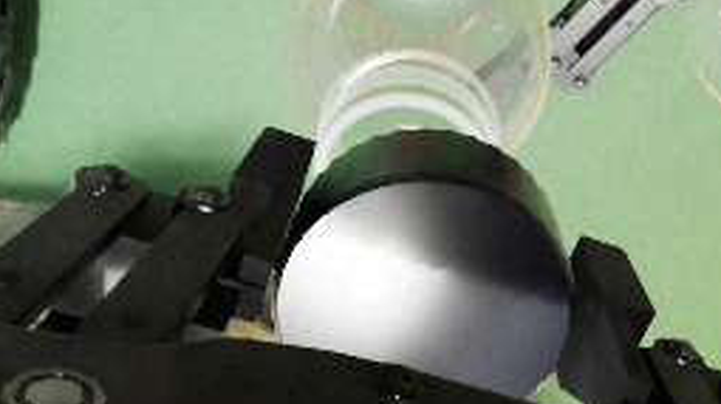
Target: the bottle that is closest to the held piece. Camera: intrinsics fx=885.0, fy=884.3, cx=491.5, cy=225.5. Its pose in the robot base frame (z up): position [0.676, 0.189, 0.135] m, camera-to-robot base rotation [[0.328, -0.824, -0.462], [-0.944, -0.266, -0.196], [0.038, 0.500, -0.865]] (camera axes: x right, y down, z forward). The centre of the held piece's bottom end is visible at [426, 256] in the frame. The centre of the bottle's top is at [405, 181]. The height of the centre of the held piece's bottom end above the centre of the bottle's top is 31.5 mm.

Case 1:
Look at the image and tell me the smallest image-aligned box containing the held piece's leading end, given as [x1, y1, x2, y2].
[289, 128, 560, 369]
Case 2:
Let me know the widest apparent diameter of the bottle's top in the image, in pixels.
185 px
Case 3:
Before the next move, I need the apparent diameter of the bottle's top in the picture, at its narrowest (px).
161 px
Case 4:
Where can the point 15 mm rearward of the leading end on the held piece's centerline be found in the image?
[425, 306]
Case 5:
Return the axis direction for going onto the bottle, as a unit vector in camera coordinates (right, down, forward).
[-0.04, -0.50, 0.87]
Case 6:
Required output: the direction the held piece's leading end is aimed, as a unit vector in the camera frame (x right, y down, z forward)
[-0.06, -0.42, 0.91]
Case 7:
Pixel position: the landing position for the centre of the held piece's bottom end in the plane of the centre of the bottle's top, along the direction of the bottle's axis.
[431, 163]
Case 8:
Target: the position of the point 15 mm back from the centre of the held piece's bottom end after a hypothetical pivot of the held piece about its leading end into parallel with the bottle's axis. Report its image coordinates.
[423, 315]
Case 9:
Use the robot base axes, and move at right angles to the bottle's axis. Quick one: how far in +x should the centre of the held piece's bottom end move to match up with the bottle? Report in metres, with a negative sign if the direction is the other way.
-0.0050
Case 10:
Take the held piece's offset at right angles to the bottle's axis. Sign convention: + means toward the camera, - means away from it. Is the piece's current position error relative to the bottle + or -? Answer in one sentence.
The error is +.
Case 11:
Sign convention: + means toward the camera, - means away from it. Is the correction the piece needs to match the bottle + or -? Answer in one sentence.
The correction is -.
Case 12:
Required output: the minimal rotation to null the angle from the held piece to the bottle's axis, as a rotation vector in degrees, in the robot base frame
[1, -5, 0]
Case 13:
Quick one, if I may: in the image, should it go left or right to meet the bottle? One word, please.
left
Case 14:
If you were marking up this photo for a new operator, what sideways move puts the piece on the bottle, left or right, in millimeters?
Left, 4.4 mm
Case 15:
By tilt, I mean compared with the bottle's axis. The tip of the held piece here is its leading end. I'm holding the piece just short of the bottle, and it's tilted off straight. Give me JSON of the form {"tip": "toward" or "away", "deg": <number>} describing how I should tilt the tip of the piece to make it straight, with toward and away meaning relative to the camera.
{"tip": "toward", "deg": 5}
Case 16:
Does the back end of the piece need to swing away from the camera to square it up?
Yes
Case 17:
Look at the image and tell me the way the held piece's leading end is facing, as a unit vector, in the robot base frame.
[-0.10, -0.01, -1.00]
